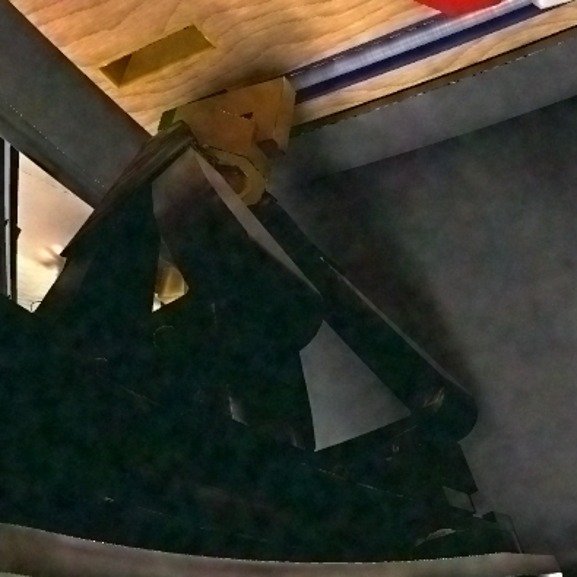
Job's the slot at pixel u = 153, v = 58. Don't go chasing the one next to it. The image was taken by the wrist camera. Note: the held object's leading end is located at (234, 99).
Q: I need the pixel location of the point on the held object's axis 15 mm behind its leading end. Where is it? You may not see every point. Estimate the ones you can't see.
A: (224, 140)
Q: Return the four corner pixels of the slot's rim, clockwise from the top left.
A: (99, 68), (193, 25), (214, 47), (119, 87)
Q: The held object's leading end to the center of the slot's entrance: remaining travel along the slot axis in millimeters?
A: 9.9 mm
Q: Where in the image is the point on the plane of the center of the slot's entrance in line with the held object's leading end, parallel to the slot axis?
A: (240, 74)
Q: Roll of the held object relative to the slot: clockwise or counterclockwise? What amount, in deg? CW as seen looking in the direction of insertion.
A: 5° clockwise
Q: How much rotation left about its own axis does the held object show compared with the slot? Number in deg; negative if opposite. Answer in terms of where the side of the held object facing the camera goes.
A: -5
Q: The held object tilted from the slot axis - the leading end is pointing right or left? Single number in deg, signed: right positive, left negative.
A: 1
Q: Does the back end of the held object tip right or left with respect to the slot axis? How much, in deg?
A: 1° left
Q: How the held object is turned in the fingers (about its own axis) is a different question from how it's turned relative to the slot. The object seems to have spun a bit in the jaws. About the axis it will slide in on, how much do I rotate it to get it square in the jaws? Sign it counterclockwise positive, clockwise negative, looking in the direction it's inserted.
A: 6°
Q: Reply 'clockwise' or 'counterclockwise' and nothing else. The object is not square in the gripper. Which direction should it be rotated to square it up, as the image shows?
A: counterclockwise
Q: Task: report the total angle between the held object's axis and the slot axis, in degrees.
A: 1
